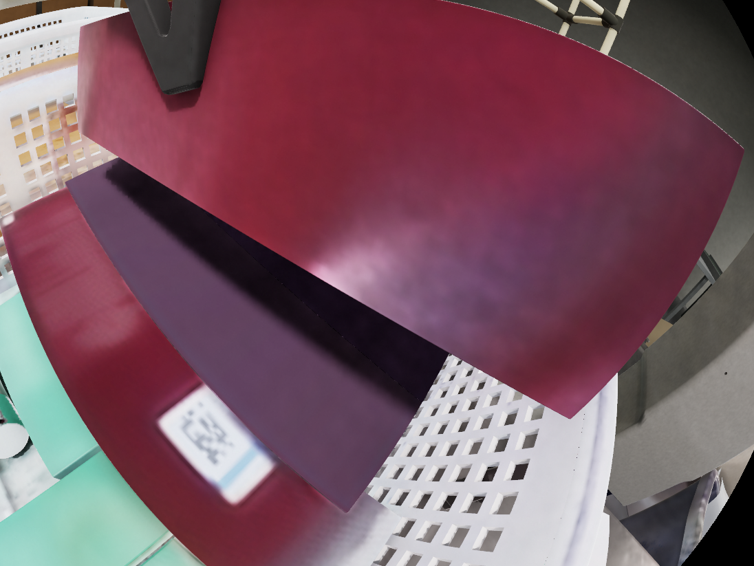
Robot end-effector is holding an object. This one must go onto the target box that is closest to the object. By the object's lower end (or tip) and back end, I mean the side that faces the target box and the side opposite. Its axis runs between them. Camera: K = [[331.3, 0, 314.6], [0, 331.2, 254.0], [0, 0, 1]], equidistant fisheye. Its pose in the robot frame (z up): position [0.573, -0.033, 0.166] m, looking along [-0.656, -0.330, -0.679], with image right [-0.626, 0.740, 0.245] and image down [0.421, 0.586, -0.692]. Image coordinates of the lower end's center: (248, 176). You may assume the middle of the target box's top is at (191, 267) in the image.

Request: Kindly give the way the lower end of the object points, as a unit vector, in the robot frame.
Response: [0.11, 0.17, -0.98]
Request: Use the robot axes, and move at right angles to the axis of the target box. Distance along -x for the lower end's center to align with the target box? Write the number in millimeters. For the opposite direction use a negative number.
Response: -15
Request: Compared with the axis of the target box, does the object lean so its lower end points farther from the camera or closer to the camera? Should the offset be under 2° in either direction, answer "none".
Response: closer
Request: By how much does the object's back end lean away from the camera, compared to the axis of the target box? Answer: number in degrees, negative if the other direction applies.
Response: 12
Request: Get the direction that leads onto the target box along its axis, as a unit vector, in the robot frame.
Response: [0.00, 0.00, -1.00]
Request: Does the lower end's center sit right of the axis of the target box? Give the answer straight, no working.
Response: yes
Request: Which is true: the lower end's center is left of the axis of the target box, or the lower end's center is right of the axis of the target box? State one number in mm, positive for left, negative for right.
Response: -19
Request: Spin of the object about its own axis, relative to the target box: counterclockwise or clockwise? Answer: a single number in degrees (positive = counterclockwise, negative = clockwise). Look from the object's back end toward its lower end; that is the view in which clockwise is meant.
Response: 2
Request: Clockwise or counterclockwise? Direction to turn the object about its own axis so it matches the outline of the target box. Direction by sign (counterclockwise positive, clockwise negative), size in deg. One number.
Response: -2
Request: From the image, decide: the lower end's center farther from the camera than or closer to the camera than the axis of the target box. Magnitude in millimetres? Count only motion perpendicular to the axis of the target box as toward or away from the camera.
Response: 0 mm
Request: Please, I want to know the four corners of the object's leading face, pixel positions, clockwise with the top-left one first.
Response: (75, 130), (161, 115), (563, 291), (568, 419)
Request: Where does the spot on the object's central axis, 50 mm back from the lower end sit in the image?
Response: (270, 27)
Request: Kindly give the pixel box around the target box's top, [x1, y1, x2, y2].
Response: [68, 149, 414, 510]
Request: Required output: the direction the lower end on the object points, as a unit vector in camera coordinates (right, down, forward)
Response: [-0.19, 0.82, 0.54]
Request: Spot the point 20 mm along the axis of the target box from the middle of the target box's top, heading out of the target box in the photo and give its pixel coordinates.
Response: (191, 233)
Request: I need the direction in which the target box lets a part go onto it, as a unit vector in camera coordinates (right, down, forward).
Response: [-0.24, 0.69, 0.68]
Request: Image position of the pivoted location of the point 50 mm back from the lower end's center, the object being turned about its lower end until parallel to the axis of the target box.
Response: (276, 28)
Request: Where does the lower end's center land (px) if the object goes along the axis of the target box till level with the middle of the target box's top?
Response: (236, 269)
